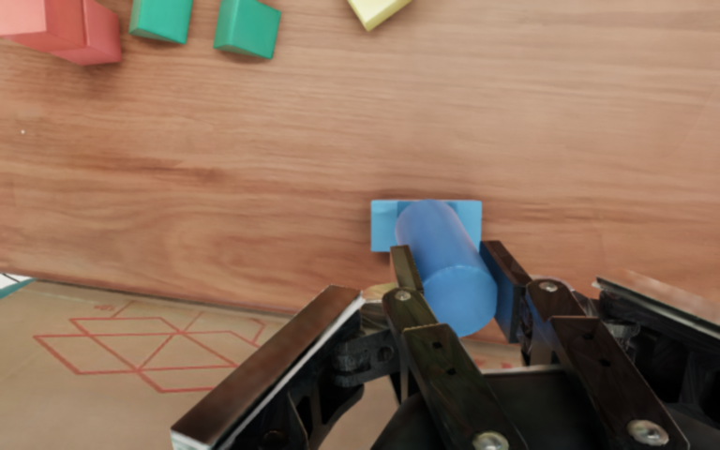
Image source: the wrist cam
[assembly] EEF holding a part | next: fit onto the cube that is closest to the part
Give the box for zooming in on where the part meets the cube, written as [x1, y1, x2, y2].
[360, 110, 580, 330]
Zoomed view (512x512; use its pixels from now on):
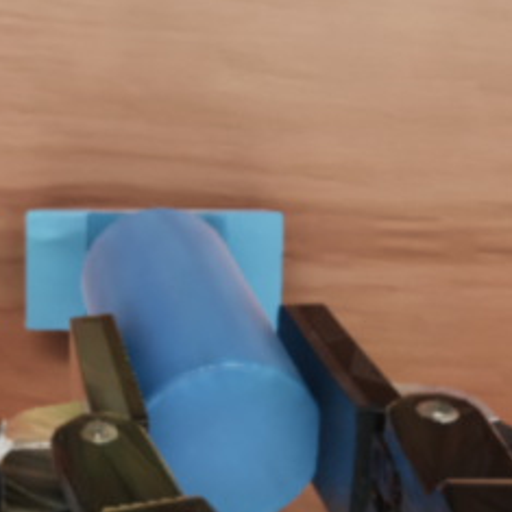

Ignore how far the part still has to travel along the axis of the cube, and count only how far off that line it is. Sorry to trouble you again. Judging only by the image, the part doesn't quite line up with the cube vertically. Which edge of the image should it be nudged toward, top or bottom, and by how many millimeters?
Bottom, 2.6 mm

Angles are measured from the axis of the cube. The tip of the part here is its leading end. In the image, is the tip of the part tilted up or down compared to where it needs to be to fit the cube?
up

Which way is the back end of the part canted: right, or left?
It's canted right.

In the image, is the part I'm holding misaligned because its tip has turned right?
No

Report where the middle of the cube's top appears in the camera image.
(155, 285)

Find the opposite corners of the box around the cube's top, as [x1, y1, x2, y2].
[82, 211, 229, 360]

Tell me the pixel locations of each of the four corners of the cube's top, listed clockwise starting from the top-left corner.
(86, 211), (229, 213), (224, 360), (82, 355)

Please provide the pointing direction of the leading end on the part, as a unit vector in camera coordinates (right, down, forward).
[-0.03, -0.41, 0.91]

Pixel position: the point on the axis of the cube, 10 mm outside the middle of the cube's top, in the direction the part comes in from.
(156, 290)

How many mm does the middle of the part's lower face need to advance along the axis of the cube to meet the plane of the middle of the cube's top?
Hard to tell when looking along the axis: probably 0 to 18 mm. A look from the side would help.

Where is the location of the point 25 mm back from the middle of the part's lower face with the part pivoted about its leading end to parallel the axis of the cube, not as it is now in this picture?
(159, 286)

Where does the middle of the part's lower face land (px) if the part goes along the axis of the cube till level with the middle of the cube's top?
(154, 273)

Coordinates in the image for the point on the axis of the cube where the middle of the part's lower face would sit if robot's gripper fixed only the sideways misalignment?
(156, 288)
